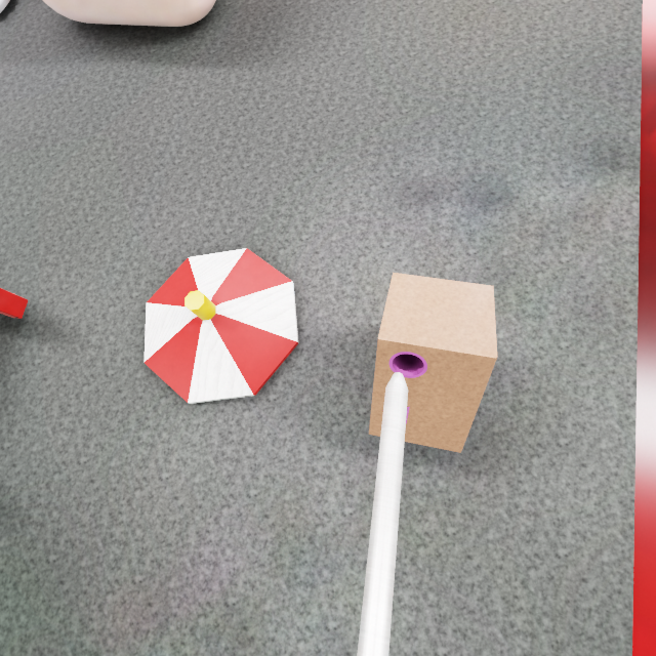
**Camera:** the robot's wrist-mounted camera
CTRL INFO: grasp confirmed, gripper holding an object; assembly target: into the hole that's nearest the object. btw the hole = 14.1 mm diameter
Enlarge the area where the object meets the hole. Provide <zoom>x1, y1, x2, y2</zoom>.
<zoom>330, 280, 480, 430</zoom>
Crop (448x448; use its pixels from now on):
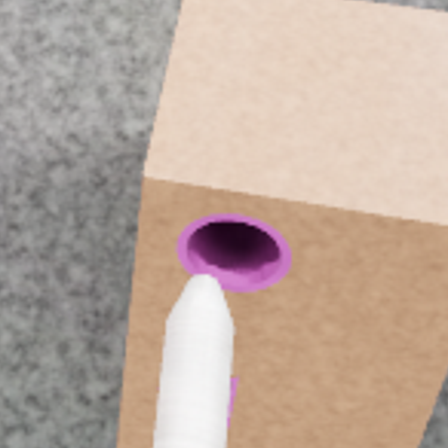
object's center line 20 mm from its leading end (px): (192, 413)
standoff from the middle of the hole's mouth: 13 mm
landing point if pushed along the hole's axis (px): (215, 215)
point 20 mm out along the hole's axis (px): (218, 358)
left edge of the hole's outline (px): (186, 246)

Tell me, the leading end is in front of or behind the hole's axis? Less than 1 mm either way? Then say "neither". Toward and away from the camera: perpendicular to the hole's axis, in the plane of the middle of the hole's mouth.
in front

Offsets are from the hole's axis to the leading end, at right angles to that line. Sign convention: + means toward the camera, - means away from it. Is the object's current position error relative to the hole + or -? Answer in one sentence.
The error is +.
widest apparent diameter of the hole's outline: 96 px
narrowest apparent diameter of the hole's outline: 64 px
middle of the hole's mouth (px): (233, 253)
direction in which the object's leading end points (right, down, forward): [0.17, -0.80, 0.57]

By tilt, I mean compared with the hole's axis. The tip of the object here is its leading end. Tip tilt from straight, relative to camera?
11° toward the camera.

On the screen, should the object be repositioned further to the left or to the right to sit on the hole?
It should be repositioned further to the right.

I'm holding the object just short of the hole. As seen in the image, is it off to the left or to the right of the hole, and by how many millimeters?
To the left, 3 mm

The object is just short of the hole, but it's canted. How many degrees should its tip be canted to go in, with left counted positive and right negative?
-3°

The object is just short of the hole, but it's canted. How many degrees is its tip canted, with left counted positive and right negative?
+3°
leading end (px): (204, 280)
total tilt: 12 deg
